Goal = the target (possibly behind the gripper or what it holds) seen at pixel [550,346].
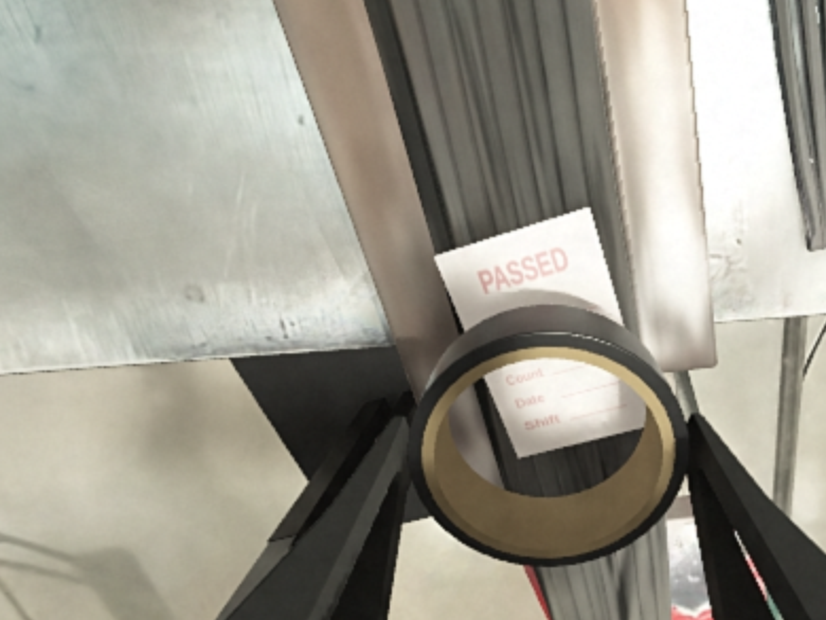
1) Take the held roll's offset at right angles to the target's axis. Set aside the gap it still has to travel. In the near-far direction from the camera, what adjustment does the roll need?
Move it nearer the camera.
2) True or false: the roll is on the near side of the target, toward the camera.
False
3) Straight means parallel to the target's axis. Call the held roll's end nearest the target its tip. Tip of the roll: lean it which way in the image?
Right
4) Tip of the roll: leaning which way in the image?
Left
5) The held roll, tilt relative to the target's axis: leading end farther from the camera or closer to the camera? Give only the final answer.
farther
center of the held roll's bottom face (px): (547,418)
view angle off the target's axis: 27 deg
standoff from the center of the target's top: 18.7 mm
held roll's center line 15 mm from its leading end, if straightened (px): (545,447)
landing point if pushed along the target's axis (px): (548,388)
